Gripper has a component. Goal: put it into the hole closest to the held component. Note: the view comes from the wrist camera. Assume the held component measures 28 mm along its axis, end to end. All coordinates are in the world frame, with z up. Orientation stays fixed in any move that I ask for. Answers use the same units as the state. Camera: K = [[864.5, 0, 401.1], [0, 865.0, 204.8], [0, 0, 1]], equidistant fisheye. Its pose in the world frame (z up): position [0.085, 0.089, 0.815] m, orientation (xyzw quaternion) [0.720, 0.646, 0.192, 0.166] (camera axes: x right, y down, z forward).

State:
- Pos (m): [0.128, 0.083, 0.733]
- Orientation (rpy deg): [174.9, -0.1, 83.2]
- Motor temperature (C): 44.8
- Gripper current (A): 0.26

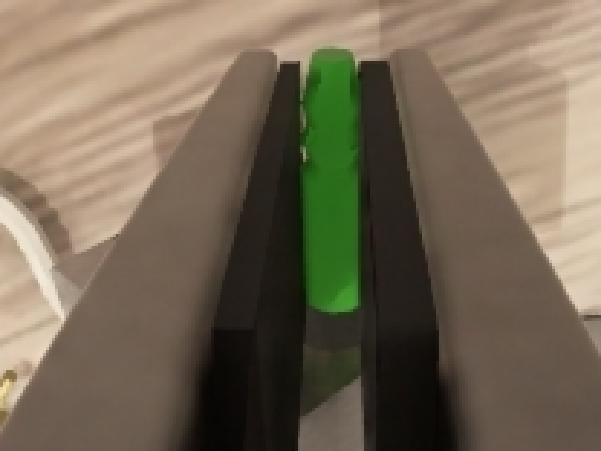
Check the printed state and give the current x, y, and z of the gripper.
[0.128, 0.083, 0.733]
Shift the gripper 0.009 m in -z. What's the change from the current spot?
[0.000, 0.000, -0.009]
